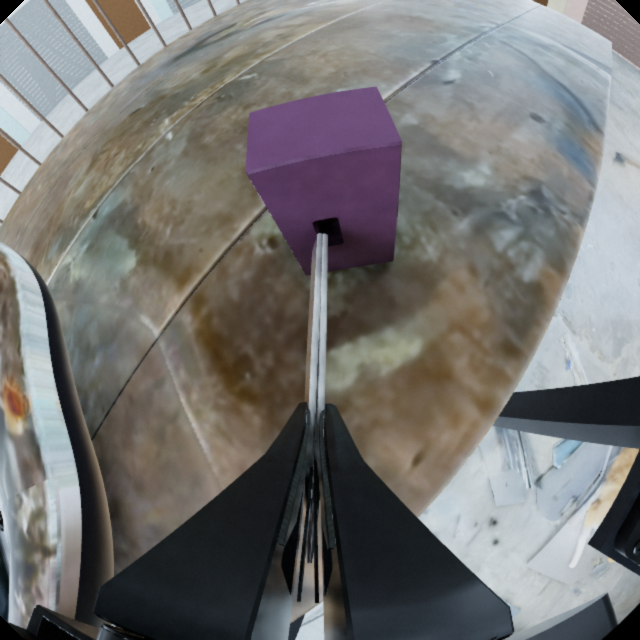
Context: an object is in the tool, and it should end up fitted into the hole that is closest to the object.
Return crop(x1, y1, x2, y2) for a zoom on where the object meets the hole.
crop(190, 160, 440, 410)
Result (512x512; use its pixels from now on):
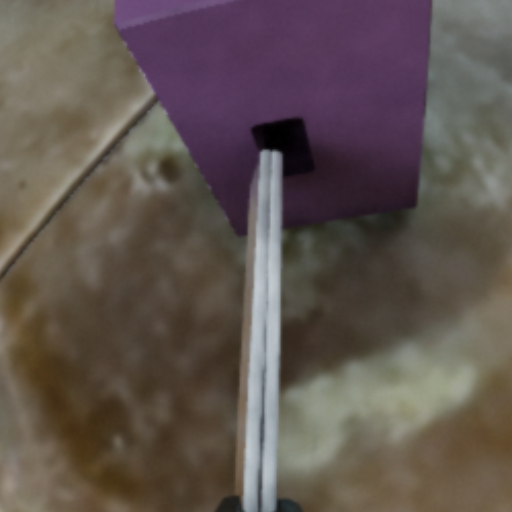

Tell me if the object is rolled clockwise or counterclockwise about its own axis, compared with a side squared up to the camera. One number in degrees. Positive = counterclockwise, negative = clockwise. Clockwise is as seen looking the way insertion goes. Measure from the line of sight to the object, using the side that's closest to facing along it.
-8

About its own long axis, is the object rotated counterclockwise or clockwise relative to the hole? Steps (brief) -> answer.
Across its leading end, its midline runs from [254, 168] to [276, 170]
Matched to the hole, that would run from [255, 169] to [276, 168]
So it's rolled about 19° clockwise
Answer: clockwise

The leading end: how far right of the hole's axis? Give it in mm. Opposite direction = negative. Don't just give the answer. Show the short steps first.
Leading end at [265, 169], hole at [284, 150]
Gap along the axis ≈ 3.7 mm
Pushed straight in, it lands at [263, 152]
Its miss has a component of 21.3 px left
Scale that way ≈ 5.35 px/mm
Offset = 21.3 / 5.35 = 4.0 mm
Answer: -4.0

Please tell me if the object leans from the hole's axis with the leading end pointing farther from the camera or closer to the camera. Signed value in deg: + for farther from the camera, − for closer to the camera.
0

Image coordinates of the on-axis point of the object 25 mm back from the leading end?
[261, 297]

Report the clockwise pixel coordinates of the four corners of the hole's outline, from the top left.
[249, 126], [302, 116], [315, 171], [269, 179]

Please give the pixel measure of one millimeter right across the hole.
5.3

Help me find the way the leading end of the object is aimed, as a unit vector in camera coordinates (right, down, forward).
[0.03, -0.96, 0.26]

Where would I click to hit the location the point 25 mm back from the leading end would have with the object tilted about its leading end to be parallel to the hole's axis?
[281, 296]

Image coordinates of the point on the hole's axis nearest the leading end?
[287, 166]
